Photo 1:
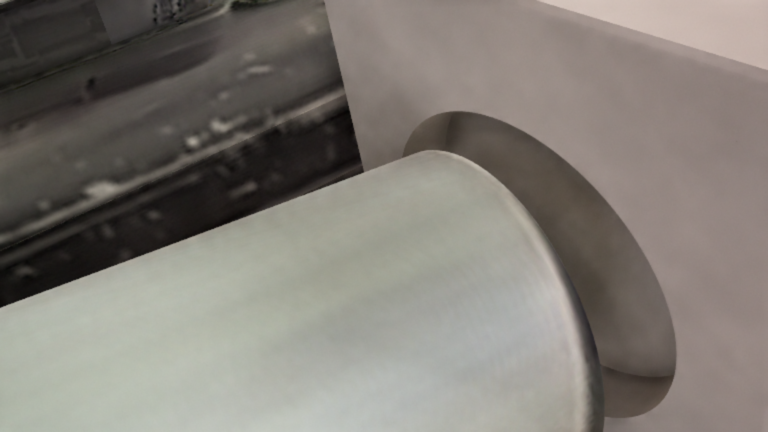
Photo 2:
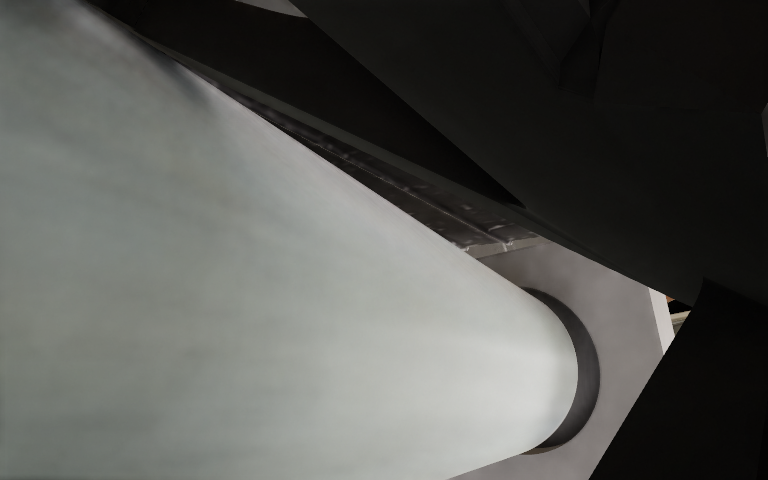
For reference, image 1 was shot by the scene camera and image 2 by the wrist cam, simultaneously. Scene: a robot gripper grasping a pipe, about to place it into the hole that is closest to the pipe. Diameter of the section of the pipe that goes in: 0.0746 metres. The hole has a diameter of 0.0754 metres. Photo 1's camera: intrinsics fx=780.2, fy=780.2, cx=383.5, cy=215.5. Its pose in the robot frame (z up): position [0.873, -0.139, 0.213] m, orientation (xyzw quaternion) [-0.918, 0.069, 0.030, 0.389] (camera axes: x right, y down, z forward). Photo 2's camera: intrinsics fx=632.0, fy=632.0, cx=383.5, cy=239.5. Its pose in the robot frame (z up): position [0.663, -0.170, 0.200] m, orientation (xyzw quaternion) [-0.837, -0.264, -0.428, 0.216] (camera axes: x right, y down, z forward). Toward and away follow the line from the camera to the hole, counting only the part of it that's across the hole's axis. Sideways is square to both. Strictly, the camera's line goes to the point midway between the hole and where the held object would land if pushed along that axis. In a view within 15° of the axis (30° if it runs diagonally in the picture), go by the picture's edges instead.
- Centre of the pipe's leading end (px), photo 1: (477, 318)
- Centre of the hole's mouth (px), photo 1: (519, 271)
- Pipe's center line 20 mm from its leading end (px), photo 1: (399, 357)
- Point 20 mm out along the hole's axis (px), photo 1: (451, 326)
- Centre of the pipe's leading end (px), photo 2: (490, 368)
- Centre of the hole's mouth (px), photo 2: (514, 369)
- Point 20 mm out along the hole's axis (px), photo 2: (496, 373)
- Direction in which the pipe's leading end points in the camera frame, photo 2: [0.42, 0.22, 0.88]
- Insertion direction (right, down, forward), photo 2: [0.55, 0.07, 0.83]
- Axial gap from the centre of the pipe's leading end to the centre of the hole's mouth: 11 mm
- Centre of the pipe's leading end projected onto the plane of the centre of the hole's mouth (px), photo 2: (500, 366)
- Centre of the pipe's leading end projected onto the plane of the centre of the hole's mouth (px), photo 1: (514, 287)

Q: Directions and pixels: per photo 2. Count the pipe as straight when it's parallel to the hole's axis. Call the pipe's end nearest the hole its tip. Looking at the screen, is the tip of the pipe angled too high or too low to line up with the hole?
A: Too low

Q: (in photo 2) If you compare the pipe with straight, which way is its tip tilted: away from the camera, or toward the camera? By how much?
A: Away from the camera, 10 degrees

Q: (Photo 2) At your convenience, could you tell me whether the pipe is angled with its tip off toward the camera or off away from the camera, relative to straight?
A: Away

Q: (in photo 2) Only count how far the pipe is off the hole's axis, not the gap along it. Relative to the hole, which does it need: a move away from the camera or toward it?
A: toward

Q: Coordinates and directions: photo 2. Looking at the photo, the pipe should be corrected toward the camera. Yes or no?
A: Yes

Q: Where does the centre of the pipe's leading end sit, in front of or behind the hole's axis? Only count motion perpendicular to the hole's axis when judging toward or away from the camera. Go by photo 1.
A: Behind

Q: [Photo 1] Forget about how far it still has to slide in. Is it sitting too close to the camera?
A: No

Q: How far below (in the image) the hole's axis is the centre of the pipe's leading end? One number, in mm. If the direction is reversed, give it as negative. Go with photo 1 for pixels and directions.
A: 2
